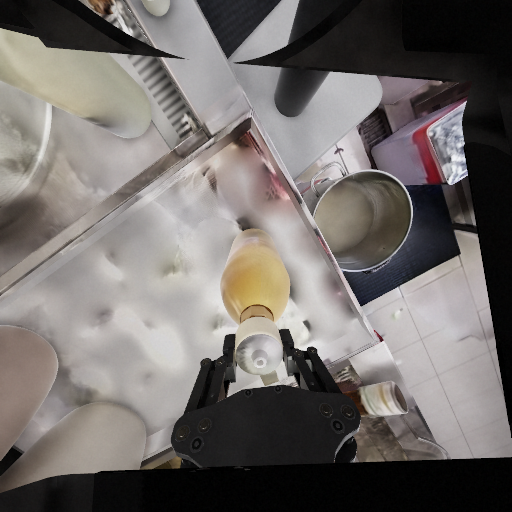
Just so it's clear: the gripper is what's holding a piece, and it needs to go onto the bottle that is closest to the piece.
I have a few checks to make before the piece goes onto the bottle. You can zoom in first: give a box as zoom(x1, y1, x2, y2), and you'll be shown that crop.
zoom(200, 290, 300, 390)
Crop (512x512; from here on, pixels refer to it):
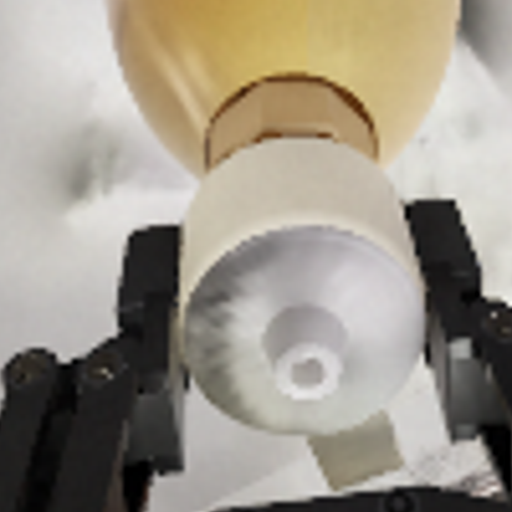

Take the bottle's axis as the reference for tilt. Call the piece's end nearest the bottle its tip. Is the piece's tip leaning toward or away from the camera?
It's leaning away from the camera.

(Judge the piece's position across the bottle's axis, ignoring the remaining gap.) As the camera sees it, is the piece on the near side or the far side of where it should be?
the near side

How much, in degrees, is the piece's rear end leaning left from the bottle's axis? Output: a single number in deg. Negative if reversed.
0
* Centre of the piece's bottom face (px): (295, 234)
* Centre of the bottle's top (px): (292, 195)
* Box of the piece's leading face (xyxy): [183, 132, 406, 331]
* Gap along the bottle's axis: 13 mm
